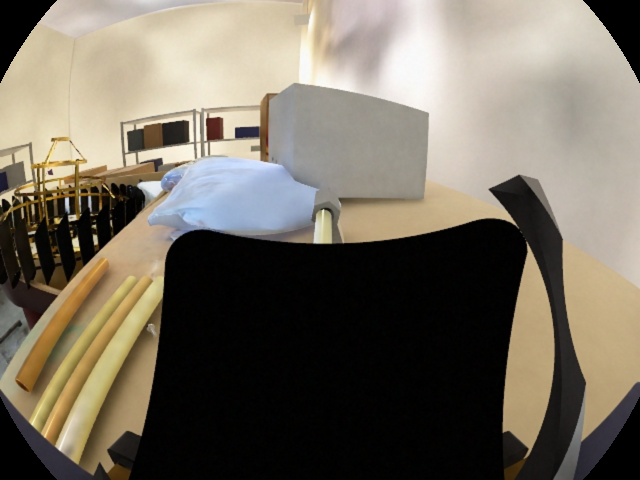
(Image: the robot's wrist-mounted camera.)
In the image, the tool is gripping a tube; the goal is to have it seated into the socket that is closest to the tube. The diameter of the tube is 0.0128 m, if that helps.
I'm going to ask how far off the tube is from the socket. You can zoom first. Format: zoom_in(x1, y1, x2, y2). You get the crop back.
zoom_in(270, 180, 370, 280)
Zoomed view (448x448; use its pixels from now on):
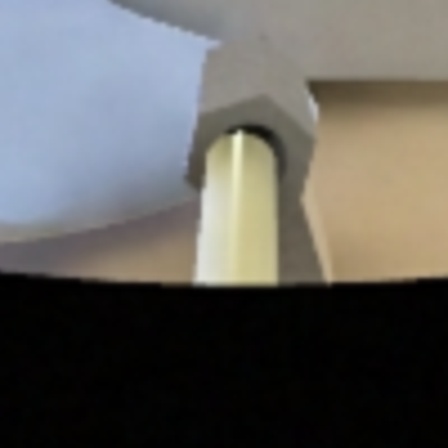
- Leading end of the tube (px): (240, 164)
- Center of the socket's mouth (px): (249, 160)
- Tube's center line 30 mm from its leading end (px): (237, 251)
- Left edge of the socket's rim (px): (211, 160)
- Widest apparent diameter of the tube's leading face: 69 px
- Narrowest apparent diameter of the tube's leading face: 60 px
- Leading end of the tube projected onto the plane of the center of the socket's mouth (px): (241, 160)
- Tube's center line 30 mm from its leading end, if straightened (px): (239, 224)
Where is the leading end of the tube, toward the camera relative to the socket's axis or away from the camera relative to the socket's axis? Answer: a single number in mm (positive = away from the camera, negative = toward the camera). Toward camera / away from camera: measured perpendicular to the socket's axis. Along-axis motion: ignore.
+0.1
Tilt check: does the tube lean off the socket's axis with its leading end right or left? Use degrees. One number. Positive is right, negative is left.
+0.8
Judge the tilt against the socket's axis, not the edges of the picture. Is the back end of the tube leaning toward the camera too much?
No
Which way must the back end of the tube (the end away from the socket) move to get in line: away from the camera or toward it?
Toward it
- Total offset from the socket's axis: 1.6 mm
